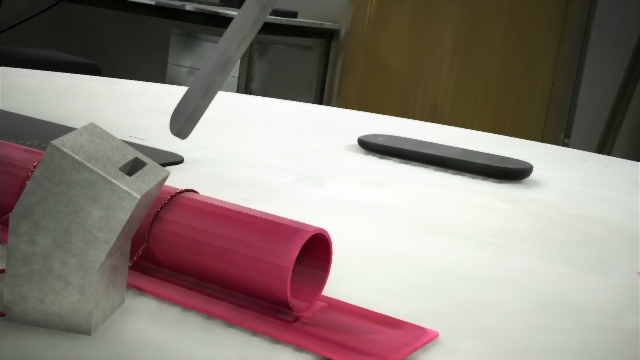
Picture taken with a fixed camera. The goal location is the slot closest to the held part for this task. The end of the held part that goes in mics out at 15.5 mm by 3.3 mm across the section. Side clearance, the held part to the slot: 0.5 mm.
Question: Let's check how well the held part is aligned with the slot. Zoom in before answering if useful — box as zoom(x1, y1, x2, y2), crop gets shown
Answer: zoom(50, 0, 330, 280)
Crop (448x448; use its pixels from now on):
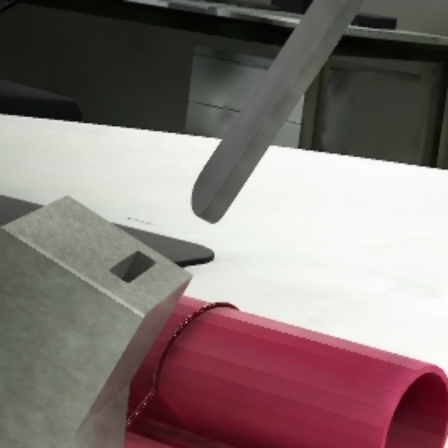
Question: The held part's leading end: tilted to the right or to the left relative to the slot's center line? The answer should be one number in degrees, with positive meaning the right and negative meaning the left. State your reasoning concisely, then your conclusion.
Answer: Leading end at (199, 212)
30 mm back along its center line: (295, 65)
If it were straight, that would be at (289, 61)
The difference has a component of 7.4 px to the right
At about 6.18 px/mm, that's 7.4 / 6.18 = 1.2 mm
Its back end leans asin(1.2 / 30) = 2° that way, so its leading end points to the left
Final answer: -2
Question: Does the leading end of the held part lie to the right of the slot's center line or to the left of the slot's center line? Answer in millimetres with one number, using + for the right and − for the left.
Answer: +5.0
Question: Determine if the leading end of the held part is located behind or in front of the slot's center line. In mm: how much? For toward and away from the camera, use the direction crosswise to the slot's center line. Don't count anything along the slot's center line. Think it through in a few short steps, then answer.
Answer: Leading end at (199, 212), slot at (133, 266)
Gap along the axis ≈ 15.5 mm
Pushed straight in, it lands at (156, 286)
Its miss has a component of 5.9 px toward the viewer
Scale that way ≈ 2.03 px/mm
Offset = 5.9 / 2.03 = 2.9 mm
Final answer: In front, 2.9 mm
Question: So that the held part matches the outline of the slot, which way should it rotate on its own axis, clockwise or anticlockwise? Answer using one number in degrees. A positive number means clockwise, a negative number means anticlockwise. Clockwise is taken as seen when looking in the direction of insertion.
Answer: +24
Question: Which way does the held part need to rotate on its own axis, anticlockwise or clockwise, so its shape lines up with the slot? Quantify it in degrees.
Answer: Clockwise, 24°
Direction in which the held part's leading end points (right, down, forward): [-0.56, 0.79, 0.24]
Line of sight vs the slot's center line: 70°
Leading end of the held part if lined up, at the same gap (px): (176, 192)
